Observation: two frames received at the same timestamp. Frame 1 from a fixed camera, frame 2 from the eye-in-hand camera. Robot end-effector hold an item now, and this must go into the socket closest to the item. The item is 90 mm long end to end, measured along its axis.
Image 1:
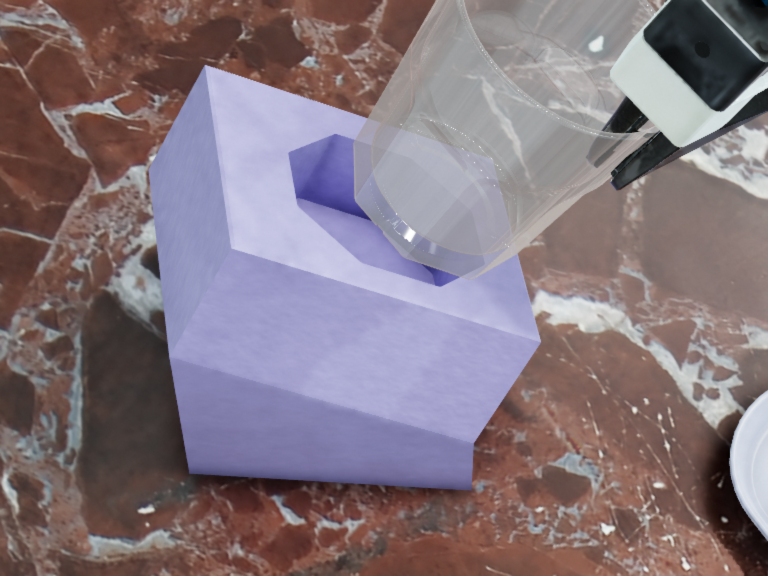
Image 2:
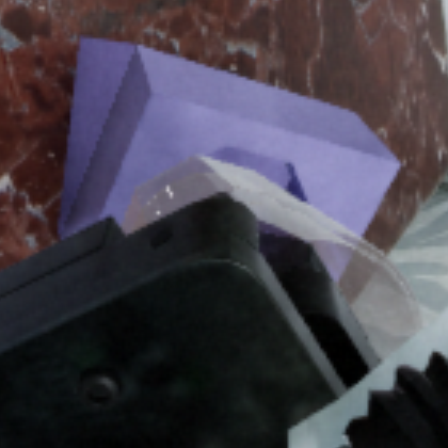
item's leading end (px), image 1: (432, 201)
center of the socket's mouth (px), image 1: (386, 208)
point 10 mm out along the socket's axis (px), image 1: (400, 186)
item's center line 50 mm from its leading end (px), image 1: (508, 109)
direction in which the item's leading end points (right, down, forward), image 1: [-0.47, 0.57, 0.67]
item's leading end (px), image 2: (197, 235)
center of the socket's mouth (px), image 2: (225, 228)
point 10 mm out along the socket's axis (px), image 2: (231, 243)
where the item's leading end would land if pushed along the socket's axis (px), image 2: (193, 223)
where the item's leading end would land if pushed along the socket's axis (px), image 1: (422, 218)
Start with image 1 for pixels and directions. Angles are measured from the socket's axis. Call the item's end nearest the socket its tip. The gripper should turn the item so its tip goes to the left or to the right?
So the tip goes to the right.
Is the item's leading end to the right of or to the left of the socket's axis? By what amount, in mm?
right, 12 mm
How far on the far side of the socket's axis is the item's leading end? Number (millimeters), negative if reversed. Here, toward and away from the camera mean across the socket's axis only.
7
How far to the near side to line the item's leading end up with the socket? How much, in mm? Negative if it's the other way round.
7
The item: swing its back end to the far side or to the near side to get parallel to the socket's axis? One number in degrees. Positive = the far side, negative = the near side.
10.6
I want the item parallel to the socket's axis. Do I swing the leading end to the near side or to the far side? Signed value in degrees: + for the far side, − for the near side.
-10.6
